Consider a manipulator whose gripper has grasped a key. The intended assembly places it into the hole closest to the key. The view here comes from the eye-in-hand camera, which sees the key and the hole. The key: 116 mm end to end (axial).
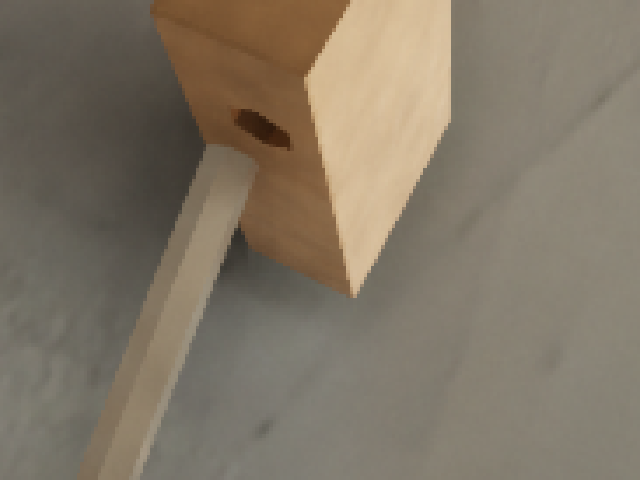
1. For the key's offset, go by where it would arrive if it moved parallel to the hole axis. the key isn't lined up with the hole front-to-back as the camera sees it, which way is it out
back, away from the camera
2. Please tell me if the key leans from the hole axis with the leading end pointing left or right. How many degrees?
Left, 9 degrees
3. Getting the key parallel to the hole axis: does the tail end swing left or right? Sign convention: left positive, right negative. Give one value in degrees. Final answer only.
9
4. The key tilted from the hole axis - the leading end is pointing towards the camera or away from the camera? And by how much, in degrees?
Towards, 3 degrees
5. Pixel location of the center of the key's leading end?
[233, 155]
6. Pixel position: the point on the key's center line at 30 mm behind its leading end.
[145, 382]
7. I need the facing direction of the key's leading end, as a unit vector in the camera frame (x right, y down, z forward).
[0.34, -0.91, 0.23]
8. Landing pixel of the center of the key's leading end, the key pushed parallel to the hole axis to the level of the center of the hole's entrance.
[240, 143]
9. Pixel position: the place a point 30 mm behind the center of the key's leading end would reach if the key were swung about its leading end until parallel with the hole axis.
[110, 364]
